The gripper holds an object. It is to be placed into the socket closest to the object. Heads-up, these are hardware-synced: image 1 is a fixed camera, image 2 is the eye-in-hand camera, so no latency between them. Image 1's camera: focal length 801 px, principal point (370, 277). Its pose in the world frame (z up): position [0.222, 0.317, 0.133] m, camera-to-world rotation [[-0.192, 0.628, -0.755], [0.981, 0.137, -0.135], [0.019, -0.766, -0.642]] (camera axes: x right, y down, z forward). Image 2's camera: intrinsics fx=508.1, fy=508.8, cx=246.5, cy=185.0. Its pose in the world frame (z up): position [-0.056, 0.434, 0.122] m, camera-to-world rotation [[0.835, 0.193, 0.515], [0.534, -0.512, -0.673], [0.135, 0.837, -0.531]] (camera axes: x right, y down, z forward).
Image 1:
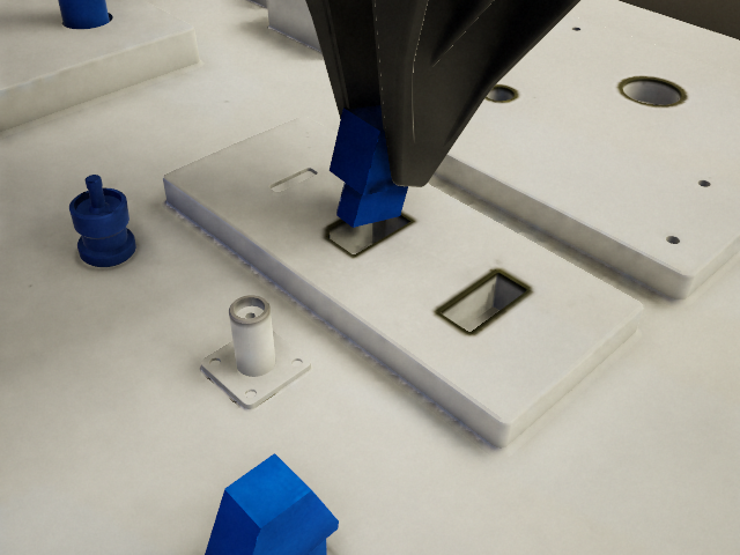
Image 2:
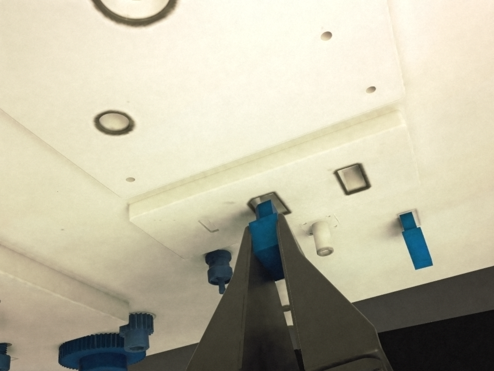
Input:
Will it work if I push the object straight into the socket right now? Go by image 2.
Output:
No. Swing the object's tail end 15° further from the camera, pivoting on its leading end. Then slide it straight in.
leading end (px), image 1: (366, 214)
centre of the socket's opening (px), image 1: (366, 226)
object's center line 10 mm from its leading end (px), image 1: (376, 177)
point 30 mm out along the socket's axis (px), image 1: (369, 118)
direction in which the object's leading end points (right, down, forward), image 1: [-0.25, 0.82, 0.51]
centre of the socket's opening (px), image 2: (268, 207)
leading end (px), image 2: (269, 215)
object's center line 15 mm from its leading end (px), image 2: (273, 241)
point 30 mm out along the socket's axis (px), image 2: (280, 272)
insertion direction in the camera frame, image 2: [-0.13, -0.84, 0.53]
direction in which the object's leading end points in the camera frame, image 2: [-0.09, -0.67, 0.74]
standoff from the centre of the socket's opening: 4 mm
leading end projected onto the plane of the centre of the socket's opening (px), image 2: (267, 207)
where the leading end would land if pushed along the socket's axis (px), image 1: (365, 226)
